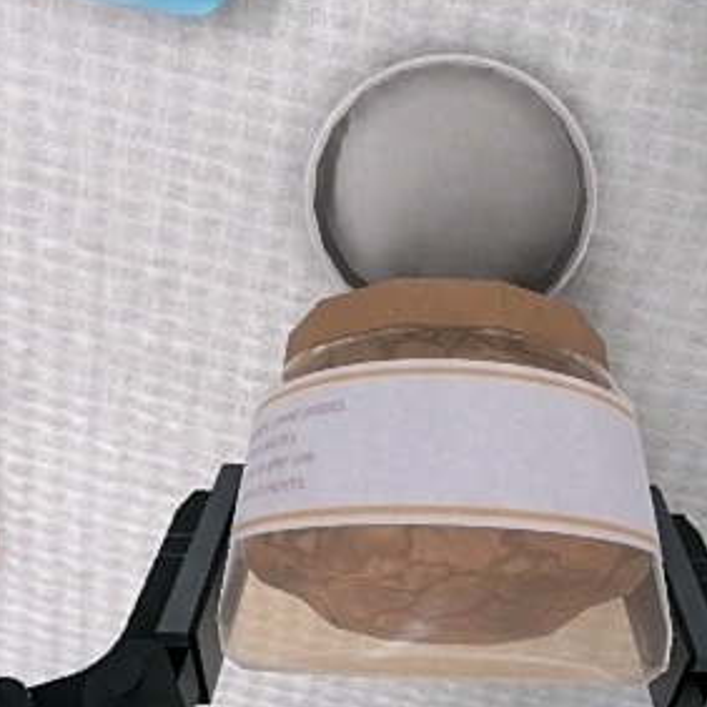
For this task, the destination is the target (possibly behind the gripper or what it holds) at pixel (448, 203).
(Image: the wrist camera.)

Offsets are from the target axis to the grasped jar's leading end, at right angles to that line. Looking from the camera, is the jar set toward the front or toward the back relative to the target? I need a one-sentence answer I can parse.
It is set toward the back.
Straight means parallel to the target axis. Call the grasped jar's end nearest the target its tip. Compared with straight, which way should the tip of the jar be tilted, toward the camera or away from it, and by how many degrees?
Away from the camera, 39°
